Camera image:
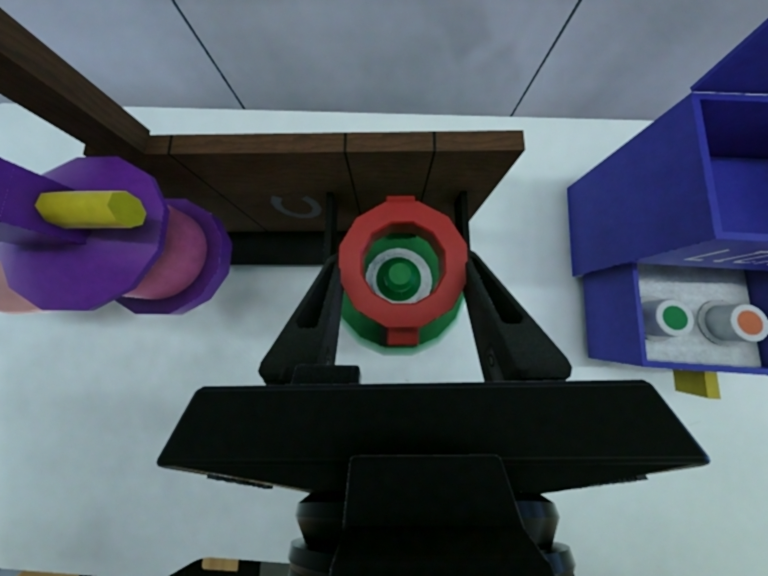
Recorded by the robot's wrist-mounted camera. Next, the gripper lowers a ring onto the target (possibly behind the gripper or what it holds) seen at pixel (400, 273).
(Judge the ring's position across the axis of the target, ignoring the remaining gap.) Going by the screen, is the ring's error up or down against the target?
The error is down on the screen.
